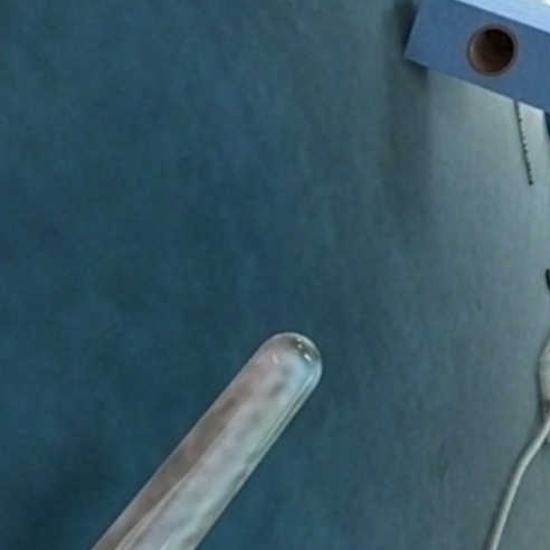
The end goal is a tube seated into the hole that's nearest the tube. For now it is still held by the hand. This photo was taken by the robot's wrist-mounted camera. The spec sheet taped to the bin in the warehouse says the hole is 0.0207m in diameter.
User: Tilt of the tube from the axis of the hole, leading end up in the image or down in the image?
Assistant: Up
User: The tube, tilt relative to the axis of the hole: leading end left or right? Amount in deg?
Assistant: 9° right
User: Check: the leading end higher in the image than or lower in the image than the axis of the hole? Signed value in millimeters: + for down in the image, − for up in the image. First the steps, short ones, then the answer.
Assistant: Leading end at (307, 342), hole at (491, 51)
Gap along the axis ≈ 214.3 mm
Pushed straight in, it lands at (498, 55)
Its miss has a component of 3.7 px down in the image
Scale that way ≈ 2.17 px/mm
Offset = 3.7 / 2.17 = 1.7 mm
Answer: 1.7
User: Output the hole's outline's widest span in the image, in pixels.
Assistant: 46
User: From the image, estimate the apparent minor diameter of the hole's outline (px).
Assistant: 42
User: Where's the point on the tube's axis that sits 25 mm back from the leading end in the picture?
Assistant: (241, 425)
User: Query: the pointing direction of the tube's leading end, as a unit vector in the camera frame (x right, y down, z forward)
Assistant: [0.58, -0.68, 0.45]
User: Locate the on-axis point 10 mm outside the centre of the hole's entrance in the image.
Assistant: (487, 57)
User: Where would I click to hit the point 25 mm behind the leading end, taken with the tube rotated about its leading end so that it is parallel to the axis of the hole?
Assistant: (254, 421)
